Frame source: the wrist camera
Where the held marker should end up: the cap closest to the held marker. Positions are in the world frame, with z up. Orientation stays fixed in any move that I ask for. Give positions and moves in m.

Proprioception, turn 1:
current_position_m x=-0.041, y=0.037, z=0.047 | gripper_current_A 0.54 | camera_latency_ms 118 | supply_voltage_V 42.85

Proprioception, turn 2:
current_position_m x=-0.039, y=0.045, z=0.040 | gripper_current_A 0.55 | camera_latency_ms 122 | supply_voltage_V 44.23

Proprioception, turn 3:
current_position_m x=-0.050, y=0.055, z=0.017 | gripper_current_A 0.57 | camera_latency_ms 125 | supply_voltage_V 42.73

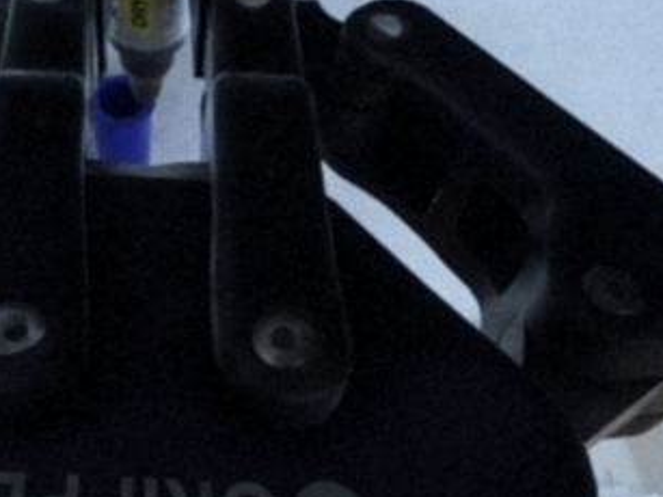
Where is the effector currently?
x=-0.050, y=0.055, z=0.017
